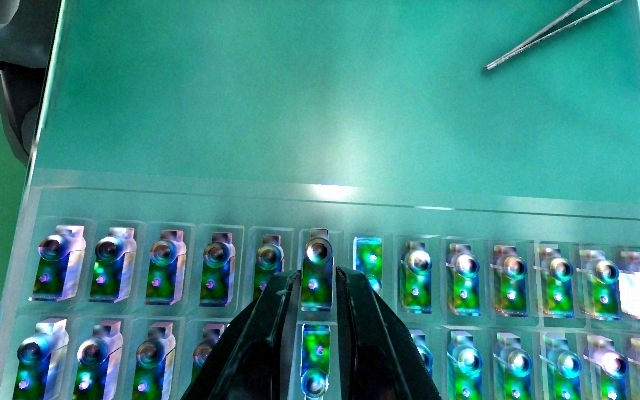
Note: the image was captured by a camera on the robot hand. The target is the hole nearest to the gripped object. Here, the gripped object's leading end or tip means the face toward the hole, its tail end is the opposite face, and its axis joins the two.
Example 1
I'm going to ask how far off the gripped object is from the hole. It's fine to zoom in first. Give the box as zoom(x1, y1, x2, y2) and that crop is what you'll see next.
zoom(230, 190, 420, 380)
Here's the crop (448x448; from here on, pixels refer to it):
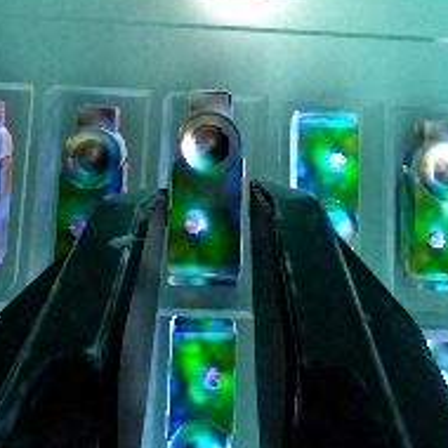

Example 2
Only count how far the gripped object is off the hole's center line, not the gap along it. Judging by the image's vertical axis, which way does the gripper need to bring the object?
Down

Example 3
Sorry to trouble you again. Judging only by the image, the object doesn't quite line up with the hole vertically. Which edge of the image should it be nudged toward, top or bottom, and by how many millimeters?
Bottom, 4.0 mm

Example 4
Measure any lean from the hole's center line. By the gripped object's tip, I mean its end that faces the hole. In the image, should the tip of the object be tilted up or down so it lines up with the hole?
up
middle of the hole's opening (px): (211, 196)
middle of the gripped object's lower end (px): (207, 180)
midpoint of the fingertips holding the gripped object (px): (207, 193)
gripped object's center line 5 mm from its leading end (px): (207, 181)
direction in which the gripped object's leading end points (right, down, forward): [0.00, 0.23, 0.97]

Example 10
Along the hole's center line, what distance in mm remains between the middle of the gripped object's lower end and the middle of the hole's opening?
Hard to tell from nearly end-on: about 0 to 7 mm. A side view would help.
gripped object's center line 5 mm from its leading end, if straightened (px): (208, 185)
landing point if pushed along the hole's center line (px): (206, 175)
